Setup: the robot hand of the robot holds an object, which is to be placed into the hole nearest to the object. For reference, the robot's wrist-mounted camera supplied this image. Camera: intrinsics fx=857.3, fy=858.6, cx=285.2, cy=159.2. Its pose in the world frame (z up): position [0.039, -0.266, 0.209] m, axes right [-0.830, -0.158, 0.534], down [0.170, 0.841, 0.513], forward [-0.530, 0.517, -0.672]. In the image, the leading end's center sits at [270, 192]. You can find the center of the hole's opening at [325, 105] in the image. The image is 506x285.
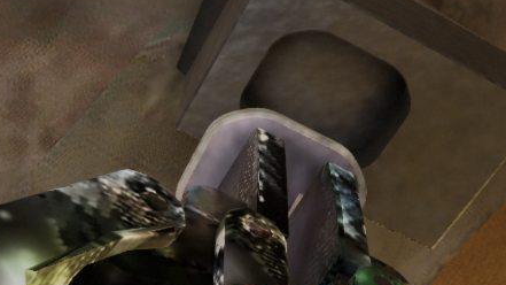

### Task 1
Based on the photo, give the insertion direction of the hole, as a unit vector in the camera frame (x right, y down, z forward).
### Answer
[0.00, -0.52, 0.85]
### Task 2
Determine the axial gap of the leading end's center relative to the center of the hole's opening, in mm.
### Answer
38 mm
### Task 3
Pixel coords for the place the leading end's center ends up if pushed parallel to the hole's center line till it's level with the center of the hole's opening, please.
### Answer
[272, 112]
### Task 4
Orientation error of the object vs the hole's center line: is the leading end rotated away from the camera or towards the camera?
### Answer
Away
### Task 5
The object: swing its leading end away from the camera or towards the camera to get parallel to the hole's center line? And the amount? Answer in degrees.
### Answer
Towards, 12 deg
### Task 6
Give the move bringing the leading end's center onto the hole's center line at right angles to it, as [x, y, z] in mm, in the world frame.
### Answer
[-11.4, -4.3, 7.3]
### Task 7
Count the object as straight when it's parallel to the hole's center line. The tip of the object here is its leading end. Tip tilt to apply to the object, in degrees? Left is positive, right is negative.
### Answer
-7°
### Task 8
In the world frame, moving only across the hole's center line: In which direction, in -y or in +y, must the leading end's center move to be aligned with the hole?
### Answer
-y
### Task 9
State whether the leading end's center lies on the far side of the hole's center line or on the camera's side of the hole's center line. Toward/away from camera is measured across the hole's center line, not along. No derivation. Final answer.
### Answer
Far side
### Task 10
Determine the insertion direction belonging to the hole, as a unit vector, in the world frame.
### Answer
[-0.54, 0.00, -0.84]
